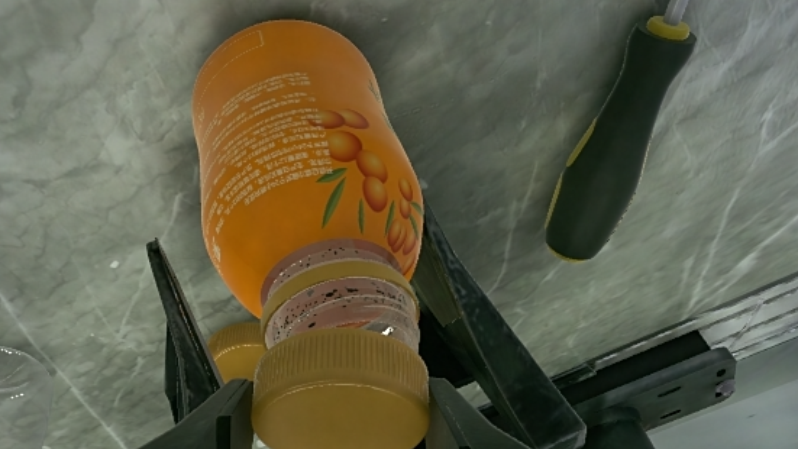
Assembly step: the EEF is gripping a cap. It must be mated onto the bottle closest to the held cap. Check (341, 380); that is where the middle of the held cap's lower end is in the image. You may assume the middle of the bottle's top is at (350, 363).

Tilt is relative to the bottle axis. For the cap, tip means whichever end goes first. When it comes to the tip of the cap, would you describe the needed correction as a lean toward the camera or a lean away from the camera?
Toward

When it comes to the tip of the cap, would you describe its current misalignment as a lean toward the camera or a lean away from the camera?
Away

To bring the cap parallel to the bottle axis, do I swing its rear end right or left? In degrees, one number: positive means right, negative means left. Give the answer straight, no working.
12

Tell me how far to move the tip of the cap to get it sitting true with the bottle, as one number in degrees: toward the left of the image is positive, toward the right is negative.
12°

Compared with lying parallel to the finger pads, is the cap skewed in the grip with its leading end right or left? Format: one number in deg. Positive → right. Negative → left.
0

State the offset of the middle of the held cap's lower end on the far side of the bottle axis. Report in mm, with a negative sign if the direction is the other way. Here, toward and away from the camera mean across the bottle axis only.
-1.9

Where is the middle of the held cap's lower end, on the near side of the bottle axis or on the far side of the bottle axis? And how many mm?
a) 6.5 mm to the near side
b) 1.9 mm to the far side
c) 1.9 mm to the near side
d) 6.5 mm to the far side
c

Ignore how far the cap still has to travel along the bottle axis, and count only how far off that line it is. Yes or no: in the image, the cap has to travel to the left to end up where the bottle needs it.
No
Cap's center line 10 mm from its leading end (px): (341, 418)
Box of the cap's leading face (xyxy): [255, 326, 427, 424]
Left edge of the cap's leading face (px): (257, 387)
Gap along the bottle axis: 5.5 mm
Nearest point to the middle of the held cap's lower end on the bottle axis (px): (355, 381)
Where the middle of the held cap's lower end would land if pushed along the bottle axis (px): (337, 362)
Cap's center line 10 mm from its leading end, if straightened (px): (350, 417)
